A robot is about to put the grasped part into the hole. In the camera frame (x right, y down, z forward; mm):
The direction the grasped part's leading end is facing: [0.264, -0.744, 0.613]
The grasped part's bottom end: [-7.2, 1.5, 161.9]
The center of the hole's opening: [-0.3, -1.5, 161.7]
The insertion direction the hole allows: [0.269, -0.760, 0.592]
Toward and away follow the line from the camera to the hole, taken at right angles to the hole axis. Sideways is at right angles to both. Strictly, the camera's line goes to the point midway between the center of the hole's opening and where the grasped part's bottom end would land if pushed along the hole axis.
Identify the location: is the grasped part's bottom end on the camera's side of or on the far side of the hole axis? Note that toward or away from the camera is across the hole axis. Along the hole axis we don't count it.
far side

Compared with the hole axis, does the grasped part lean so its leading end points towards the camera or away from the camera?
away

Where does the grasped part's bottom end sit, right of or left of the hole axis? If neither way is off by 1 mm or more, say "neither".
left
